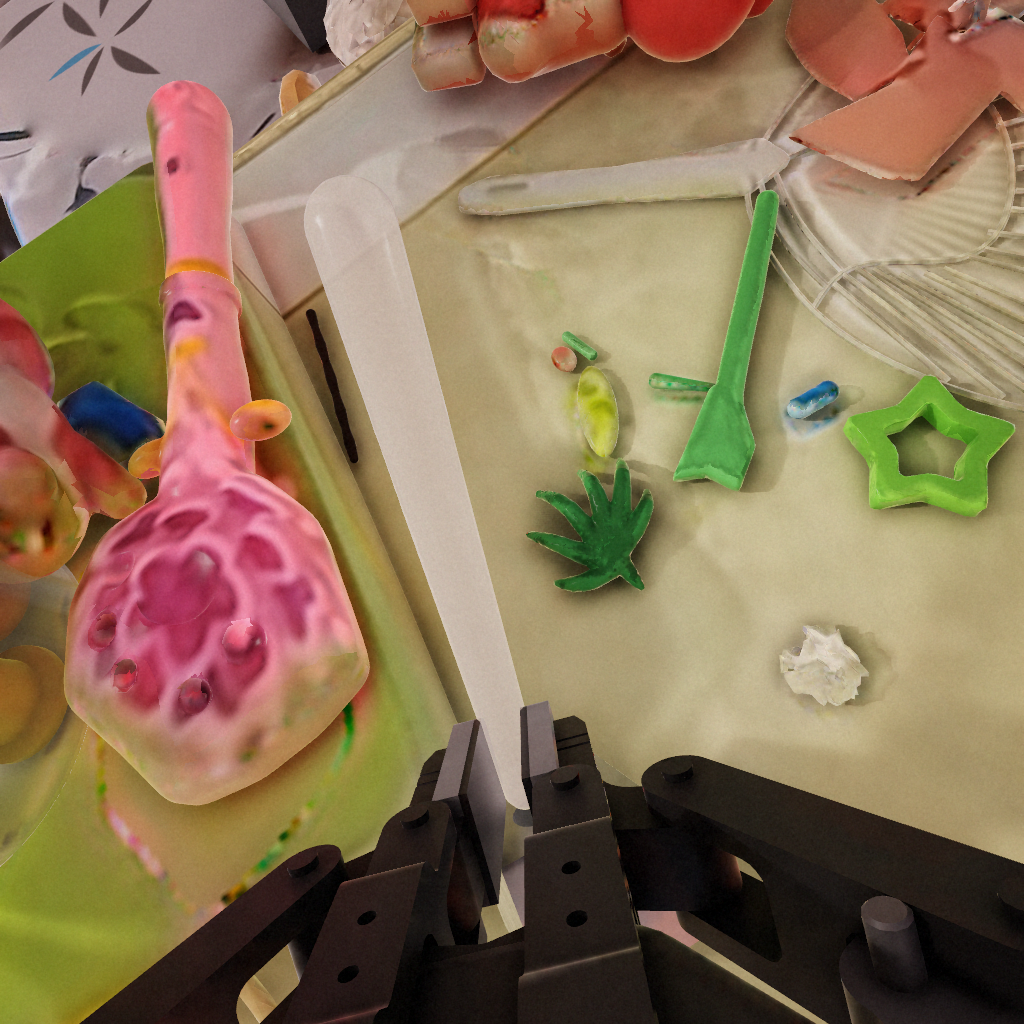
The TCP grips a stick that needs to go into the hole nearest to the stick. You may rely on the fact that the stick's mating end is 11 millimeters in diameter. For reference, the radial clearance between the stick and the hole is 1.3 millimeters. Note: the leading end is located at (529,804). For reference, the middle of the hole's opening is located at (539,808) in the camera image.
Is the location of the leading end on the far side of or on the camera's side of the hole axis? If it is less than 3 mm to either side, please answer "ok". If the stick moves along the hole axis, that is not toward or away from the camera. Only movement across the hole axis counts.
ok
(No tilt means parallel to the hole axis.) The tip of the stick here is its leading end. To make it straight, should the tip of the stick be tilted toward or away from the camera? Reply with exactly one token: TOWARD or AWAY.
TOWARD
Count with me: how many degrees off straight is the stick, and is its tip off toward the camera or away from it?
5 degrees, away from the camera.
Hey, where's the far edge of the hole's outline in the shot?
(534,795)
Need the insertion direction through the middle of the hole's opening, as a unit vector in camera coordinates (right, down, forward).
[0.34, 0.94, 0.08]
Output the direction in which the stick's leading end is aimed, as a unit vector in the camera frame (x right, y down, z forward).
[0.28, 0.95, 0.15]
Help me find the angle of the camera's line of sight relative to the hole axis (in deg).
63°
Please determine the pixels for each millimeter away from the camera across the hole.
2.1
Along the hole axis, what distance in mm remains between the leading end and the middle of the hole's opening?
2.0 mm
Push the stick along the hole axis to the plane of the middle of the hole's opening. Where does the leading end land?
(532,812)
